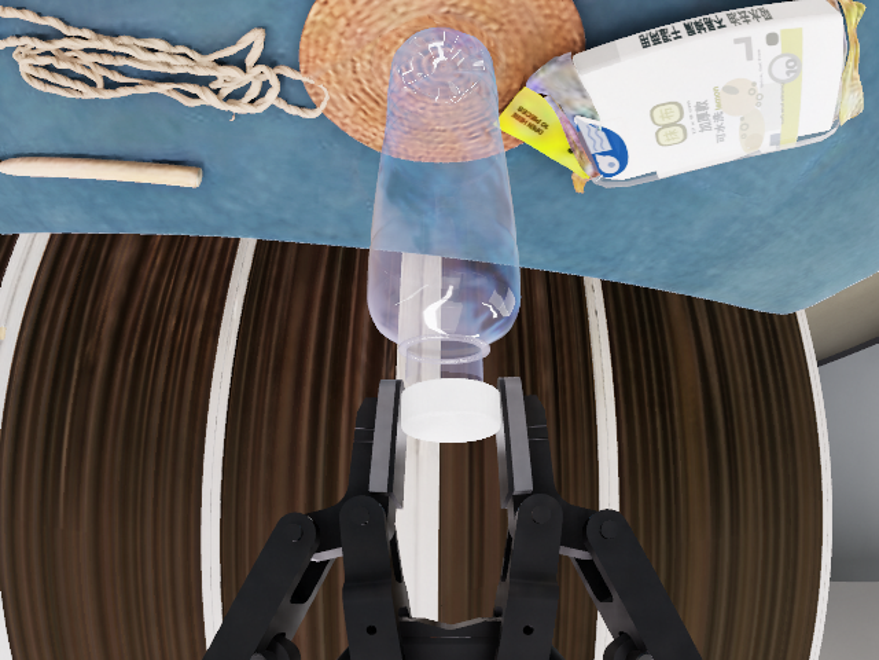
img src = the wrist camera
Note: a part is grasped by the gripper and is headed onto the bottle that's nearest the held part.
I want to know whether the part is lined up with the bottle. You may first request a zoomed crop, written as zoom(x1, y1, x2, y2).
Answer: zoom(300, 270, 520, 490)
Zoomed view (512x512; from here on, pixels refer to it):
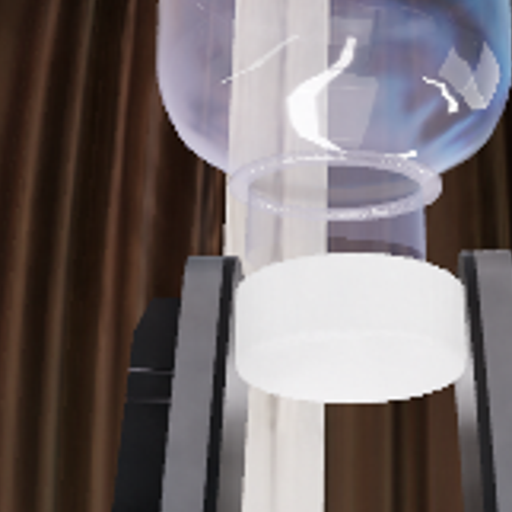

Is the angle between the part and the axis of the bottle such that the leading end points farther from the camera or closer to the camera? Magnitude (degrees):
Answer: farther, 11°

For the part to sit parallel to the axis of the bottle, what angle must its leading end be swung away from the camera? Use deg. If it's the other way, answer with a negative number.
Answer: -11
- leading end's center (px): (350, 298)
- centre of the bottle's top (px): (335, 193)
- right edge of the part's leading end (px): (464, 296)
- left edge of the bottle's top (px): (228, 193)
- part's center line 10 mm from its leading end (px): (350, 368)
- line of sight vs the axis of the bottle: 73°
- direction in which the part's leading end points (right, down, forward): [0.00, -0.86, 0.51]

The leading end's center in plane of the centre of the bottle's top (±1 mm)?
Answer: no
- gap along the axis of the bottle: 15.7 mm
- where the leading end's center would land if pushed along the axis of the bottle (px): (349, 188)
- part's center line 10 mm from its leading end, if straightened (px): (350, 370)
